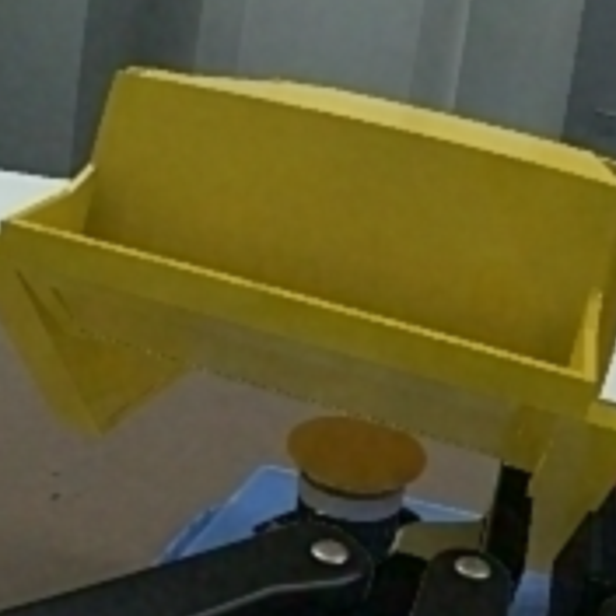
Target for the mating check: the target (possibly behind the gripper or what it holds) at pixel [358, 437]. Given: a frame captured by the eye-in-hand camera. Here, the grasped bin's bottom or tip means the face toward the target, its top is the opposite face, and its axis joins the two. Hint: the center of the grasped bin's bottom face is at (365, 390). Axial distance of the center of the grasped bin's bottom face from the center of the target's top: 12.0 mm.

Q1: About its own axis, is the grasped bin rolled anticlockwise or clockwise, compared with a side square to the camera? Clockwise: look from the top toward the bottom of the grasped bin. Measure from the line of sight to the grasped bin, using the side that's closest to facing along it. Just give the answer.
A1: clockwise
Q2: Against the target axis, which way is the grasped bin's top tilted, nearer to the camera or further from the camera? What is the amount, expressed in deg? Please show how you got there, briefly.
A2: If it were straight, the grasped bin would be seen about 70° from end-on
It's seen about 69° from end-on
Its top leans 70 - 69 = 1° nearer to the camera, so its bottom points further from the camera
=> 1° nearer
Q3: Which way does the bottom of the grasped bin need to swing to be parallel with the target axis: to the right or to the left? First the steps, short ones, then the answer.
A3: Bottom at (365, 390)
50 mm back along its center line: (405, 216)
If it were straight, that would be at (392, 213)
The difference has a component of 13.4 px to the right
At about 3.81 px/mm, that's 13.4 / 3.81 = 3.5 mm
Its top leans asin(3.5 / 50) = 4° that way, so its bottom points to the left
=> right
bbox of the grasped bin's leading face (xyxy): [55, 288, 556, 579]
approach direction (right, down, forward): [-0.15, 0.94, 0.31]
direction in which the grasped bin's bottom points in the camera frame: [-0.22, 0.92, 0.32]
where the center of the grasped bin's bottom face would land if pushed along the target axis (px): (359, 429)
